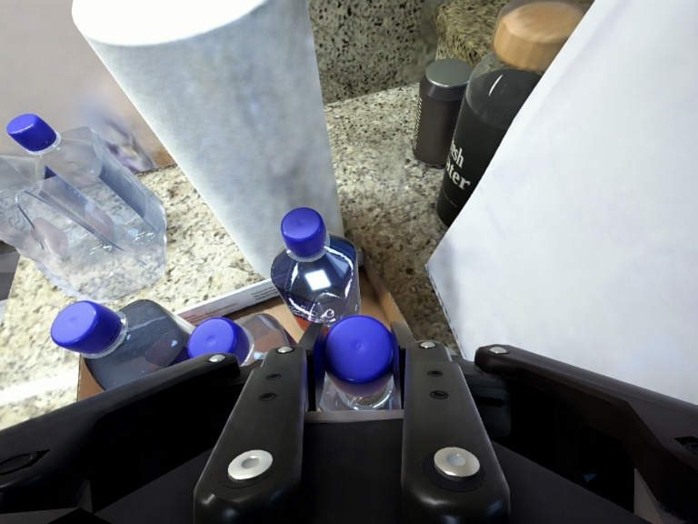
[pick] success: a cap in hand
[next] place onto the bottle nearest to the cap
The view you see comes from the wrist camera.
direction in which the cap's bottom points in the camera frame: [0.06, 0.58, 0.81]
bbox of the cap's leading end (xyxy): [328, 333, 393, 398]
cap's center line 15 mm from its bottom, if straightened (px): [358, 356]
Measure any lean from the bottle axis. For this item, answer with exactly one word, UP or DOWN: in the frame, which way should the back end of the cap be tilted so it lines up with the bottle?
DOWN
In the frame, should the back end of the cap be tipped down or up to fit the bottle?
down
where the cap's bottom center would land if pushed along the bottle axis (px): [362, 375]
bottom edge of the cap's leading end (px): [360, 398]
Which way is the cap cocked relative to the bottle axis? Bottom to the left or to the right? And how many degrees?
left, 0.8 deg
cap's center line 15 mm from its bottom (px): [359, 352]
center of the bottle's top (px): [363, 375]
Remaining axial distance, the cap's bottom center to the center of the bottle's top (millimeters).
Unclear from nearly end-on: about 17 to 36 mm. A side view would help.
